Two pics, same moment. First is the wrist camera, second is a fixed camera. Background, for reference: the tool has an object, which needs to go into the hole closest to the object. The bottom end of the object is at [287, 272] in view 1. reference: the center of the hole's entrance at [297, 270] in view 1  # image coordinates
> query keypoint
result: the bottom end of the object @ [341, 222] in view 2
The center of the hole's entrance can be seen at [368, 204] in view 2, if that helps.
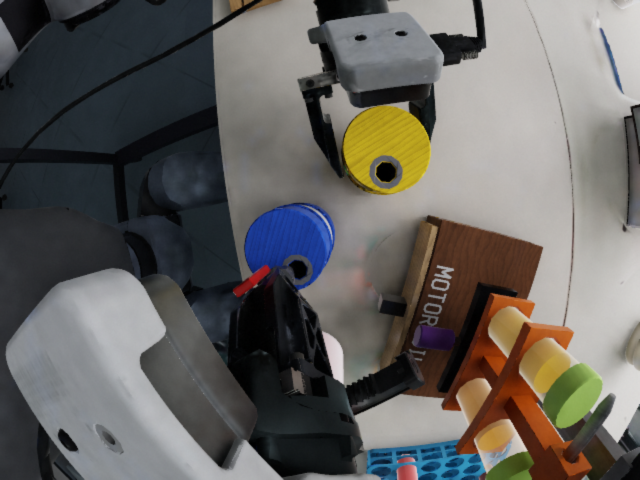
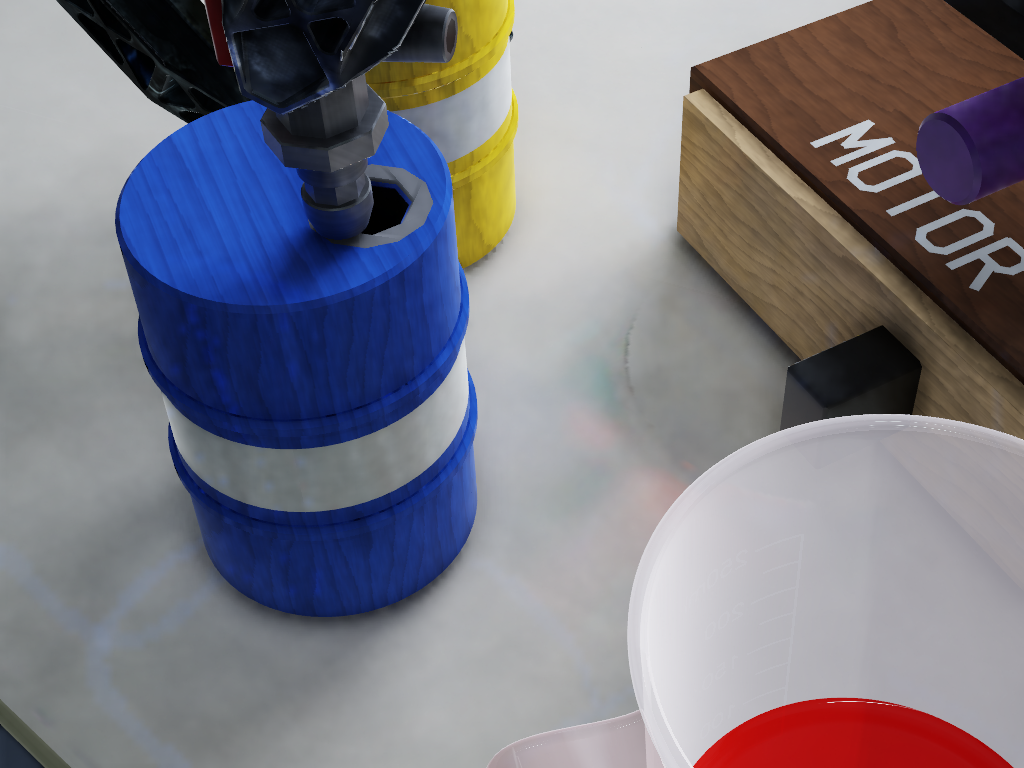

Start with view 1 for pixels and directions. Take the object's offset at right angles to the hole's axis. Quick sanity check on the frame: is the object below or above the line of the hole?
Below

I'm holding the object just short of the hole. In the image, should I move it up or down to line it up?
up

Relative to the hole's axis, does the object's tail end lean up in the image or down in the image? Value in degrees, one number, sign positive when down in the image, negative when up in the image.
0

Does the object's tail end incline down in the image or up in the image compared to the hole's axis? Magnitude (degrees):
0°

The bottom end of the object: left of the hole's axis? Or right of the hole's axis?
left
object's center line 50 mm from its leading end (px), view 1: [265, 297]
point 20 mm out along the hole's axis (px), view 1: [290, 278]
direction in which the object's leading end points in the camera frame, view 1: [0.13, -0.17, 0.98]
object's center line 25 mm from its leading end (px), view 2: [322, 105]
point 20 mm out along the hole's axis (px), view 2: [356, 112]
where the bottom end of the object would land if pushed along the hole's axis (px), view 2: [342, 226]
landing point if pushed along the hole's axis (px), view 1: [287, 271]
